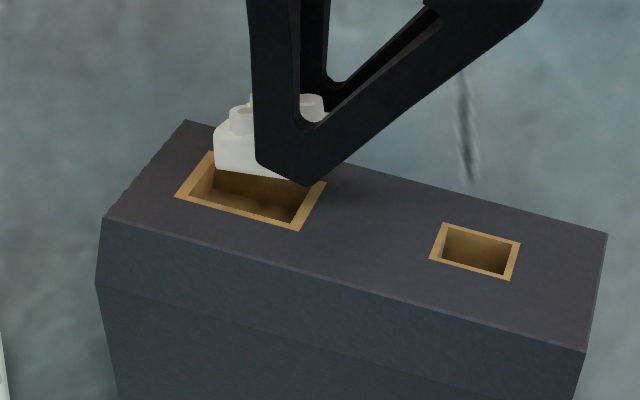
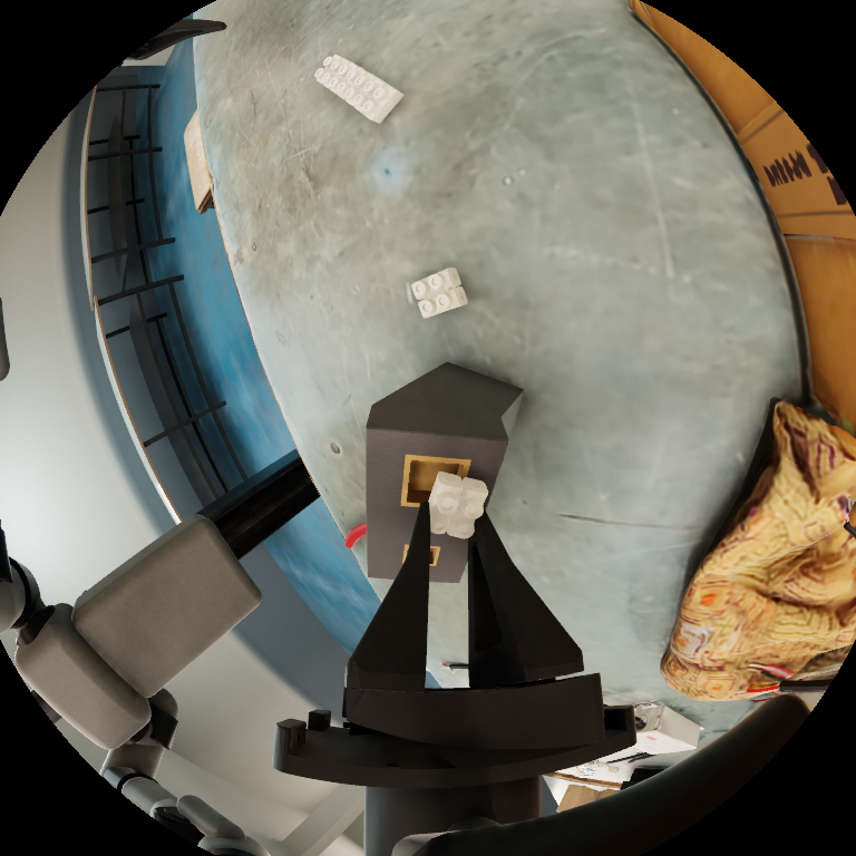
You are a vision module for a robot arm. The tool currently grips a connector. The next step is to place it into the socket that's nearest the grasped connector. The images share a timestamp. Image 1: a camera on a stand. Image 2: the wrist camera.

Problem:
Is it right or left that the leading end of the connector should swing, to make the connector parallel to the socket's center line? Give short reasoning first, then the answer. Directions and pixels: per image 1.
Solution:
Leading end at (279,161)
10 mm back along its center line: (277,122)
If it were straight, that would be at (285,124)
The difference has a component of 8.8 px left
At about 4.24 px/mm, that's 8.8 / 4.24 = 2.1 mm
Its tail end leans asin(2.1 / 10) = 12° that way, so its leading end points right
Answer: left
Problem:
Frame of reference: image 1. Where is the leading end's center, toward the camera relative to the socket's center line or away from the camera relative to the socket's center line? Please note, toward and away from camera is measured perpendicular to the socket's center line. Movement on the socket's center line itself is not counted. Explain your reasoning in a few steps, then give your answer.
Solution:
Image 1: leading end at (279,161), socket at (252,189)
Image 2: leading end at (452,499), socket at (433,484)
Let g be the gap along the axis, d the offset away from image 1's camera, and s the offset to the right in image 1
s ≈ 5.2 mm
In image 1 it looks 7.6 mm out along the axis: 0.88 g + 0.47 d = 7.6
In image 2 it looks 7.9 mm across the axis (right is positive): 1.0 d + 0.05 s = 7.9
Solving: g = 4.6 mm, d = 7.6 mm
Answer: away
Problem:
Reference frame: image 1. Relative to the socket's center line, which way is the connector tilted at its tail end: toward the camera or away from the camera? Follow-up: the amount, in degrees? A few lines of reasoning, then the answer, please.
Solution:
If it were straight, the connector would be seen about 63° from end-on
It's seen about 66° from end-on
Its tail end leans 66 - 63 = 3° away from the camera, so its leading end points toward the camera
Answer: away, 3°
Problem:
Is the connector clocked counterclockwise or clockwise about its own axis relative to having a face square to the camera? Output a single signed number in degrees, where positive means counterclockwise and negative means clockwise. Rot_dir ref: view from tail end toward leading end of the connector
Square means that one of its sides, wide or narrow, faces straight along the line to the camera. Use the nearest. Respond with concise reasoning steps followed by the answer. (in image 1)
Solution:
Across its leading end, its midline runs from (235,155) to (324,168)
Square to the camera, that would run from (229,164) to (328,159)
So it's rolled about 27° clockwise
Answer: -27
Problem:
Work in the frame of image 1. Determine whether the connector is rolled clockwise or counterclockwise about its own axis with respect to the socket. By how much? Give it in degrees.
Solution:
clockwise, 10°
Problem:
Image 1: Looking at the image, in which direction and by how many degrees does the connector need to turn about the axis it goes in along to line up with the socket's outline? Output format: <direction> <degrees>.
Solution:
counterclockwise 10
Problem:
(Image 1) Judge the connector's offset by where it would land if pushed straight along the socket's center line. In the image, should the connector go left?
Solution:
Yes
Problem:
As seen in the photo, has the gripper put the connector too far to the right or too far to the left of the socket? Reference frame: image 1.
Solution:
It has put it too far to the right.
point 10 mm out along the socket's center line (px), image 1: (258,151)
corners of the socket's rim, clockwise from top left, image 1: (216,157), (313,183), (290,223), (187,195)
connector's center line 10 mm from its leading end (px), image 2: (455,512)
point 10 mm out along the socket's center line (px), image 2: (434,501)
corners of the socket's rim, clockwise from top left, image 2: (410,460), (464,464), (454,505), (406,502)
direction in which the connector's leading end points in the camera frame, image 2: [-0.04, -0.36, 0.93]
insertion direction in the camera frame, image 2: [-0.01, -0.55, 0.84]
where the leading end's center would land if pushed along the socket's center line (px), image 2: (452,491)
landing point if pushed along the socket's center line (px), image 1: (276,178)
